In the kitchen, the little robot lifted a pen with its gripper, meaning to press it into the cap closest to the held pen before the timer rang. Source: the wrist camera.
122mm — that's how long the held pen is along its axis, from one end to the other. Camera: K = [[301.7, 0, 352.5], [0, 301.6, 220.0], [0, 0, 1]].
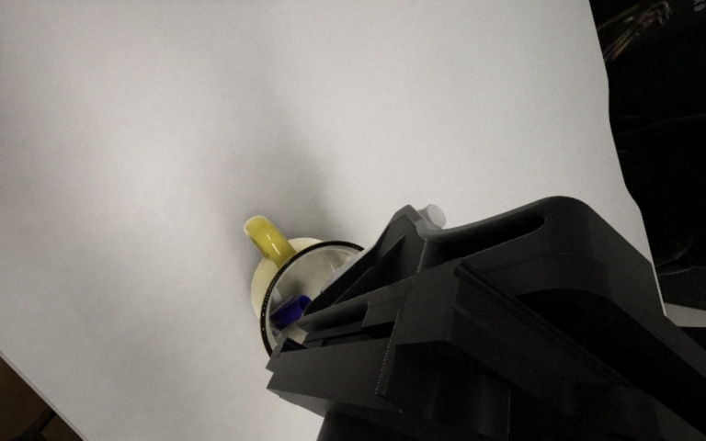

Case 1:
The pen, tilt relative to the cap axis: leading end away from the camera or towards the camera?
away
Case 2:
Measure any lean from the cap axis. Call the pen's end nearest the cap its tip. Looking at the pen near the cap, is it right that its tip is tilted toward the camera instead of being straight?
No
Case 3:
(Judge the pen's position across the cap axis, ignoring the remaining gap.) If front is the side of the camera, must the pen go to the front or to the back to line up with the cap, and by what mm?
To the back, 2.7 mm.
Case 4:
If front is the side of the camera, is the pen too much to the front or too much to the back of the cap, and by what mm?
Too much to the front, 2.7 mm.
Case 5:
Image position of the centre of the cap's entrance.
(305, 304)
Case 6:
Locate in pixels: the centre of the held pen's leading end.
(321, 293)
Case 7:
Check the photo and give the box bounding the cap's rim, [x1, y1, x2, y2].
[298, 296, 312, 312]
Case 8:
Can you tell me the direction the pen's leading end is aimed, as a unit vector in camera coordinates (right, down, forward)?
[-0.53, 0.48, 0.70]
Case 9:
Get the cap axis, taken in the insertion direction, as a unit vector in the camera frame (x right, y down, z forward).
[-0.67, 0.55, 0.50]
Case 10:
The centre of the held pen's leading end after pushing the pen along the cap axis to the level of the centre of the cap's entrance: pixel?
(303, 305)
